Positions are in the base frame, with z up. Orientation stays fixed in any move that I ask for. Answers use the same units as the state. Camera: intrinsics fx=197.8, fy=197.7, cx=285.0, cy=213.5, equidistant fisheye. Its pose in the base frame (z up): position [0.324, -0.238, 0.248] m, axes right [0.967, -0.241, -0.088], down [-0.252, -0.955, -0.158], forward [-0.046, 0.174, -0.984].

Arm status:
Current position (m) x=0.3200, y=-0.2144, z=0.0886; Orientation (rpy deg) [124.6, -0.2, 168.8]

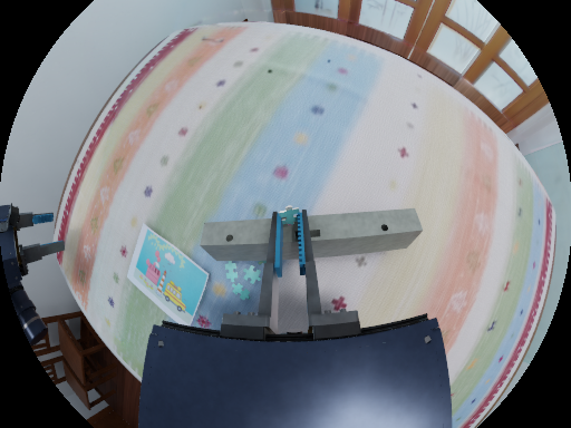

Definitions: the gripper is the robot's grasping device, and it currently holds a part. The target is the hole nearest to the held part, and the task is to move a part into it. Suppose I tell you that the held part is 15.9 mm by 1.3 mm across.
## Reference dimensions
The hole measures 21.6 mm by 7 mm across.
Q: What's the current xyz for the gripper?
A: x=0.3200, y=-0.2144, z=0.0886
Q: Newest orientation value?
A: [124.6, -0.2, 168.8]
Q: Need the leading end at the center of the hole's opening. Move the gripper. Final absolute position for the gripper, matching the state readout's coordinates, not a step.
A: x=0.3318, y=-0.2257, z=0.0889
